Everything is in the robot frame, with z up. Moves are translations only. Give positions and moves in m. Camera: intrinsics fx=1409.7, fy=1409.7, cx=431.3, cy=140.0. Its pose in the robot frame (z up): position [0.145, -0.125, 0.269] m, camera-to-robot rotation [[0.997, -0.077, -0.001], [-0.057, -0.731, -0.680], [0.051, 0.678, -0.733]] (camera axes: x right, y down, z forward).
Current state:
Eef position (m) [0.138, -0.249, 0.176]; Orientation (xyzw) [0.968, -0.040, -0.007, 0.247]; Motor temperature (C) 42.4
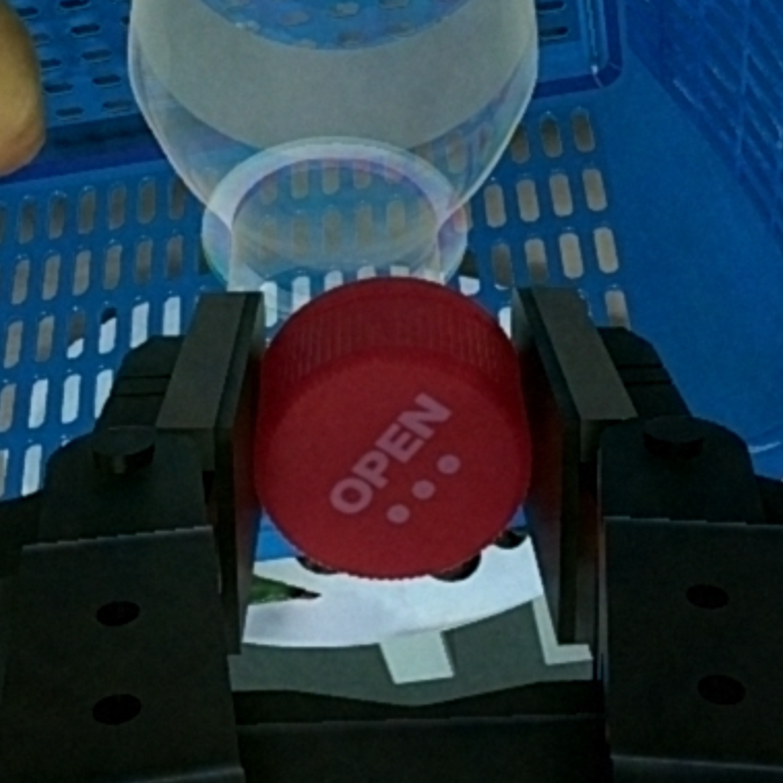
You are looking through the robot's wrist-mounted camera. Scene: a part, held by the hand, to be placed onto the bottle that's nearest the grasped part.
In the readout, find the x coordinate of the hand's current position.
0.138
